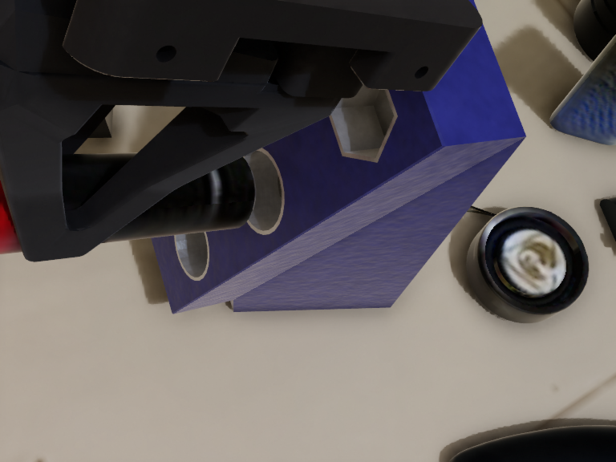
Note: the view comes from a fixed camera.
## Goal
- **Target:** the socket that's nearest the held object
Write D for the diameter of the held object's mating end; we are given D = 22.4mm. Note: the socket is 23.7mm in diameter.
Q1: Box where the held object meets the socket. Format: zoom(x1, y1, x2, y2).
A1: zoom(0, 40, 380, 420)
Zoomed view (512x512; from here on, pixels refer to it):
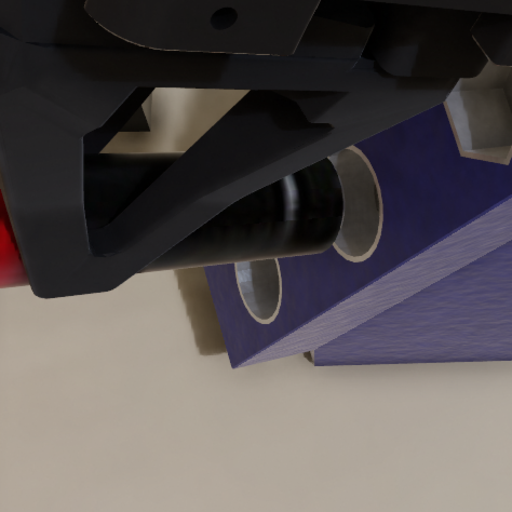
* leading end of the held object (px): (318, 201)
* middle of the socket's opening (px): (349, 203)
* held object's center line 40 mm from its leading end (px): (142, 213)
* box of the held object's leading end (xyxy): [289, 149, 349, 252]
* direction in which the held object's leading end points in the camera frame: [0.76, -0.09, 0.64]
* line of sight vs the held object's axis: 55 degrees
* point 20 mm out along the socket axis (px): (267, 214)
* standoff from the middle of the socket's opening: 8 mm
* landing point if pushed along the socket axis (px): (350, 196)
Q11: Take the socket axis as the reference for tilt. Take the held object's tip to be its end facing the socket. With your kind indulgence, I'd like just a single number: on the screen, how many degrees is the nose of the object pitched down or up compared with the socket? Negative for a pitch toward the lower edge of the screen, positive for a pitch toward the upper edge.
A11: -3°
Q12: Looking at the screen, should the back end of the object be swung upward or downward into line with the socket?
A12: downward
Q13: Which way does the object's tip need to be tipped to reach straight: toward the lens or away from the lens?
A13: Toward the lens, by 5°.
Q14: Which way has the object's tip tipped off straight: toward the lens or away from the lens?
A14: Away from the lens, by 5°.
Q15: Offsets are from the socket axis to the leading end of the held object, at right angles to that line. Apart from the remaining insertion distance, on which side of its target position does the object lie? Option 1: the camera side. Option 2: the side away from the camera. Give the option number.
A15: 1
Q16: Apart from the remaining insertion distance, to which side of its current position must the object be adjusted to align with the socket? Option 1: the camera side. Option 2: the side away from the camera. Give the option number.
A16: 2
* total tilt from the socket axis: 6 degrees
